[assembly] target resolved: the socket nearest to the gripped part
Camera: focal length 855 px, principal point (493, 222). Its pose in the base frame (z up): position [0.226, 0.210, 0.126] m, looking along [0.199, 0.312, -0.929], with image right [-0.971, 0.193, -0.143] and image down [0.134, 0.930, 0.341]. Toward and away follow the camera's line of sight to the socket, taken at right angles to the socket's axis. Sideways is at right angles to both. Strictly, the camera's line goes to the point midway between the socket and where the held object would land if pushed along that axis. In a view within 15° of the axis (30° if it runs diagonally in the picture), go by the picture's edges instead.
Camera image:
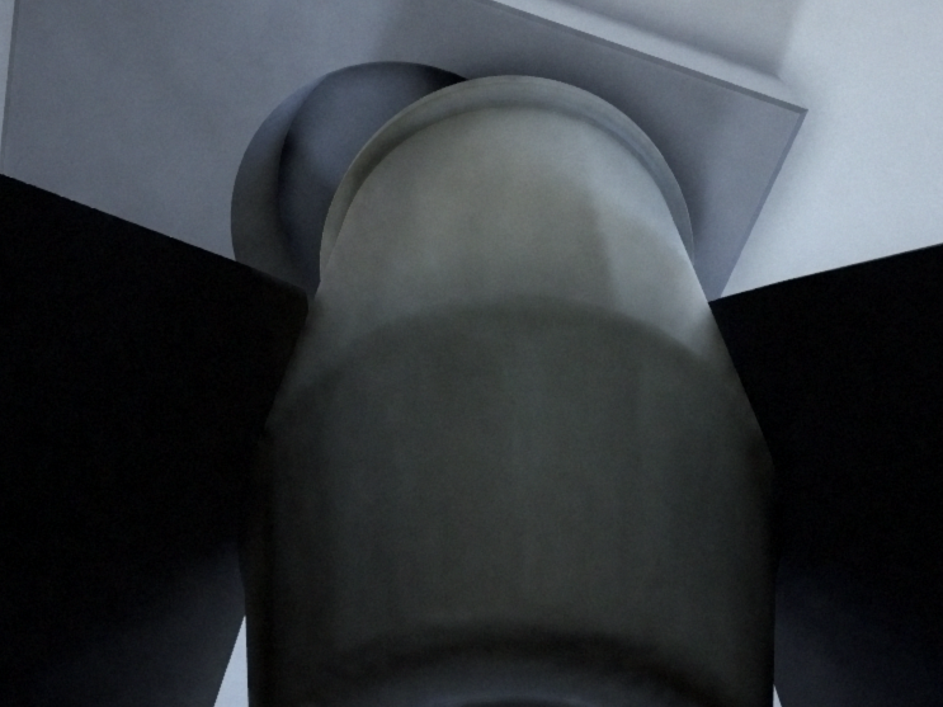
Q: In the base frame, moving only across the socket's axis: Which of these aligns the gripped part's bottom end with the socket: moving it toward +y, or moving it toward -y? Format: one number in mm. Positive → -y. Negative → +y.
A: 2.4

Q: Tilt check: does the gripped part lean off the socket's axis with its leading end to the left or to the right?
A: Left

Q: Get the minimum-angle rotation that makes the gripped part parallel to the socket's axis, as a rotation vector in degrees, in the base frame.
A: [2, 8, 0]

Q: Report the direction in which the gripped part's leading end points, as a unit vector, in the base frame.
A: [0.14, -0.04, -0.99]

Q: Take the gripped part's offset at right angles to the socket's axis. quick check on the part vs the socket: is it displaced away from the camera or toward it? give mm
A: toward the camera, 7.1 mm

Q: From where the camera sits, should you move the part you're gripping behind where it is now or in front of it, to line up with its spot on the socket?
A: Behind

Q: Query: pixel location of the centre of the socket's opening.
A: (397, 243)

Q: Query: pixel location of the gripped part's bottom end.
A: (505, 257)

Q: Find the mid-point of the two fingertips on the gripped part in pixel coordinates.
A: (492, 336)

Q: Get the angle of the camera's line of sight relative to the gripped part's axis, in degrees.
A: 23 deg

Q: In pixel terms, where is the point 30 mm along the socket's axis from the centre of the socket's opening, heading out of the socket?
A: (324, 352)

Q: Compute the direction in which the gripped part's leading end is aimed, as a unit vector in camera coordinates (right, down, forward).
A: [0.00, -0.36, 0.93]

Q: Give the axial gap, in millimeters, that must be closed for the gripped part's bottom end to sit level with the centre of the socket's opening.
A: 3.9 mm

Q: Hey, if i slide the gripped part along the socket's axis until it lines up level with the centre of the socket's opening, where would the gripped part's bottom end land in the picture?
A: (509, 245)

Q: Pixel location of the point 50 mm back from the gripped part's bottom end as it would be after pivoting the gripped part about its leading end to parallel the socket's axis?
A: (415, 520)
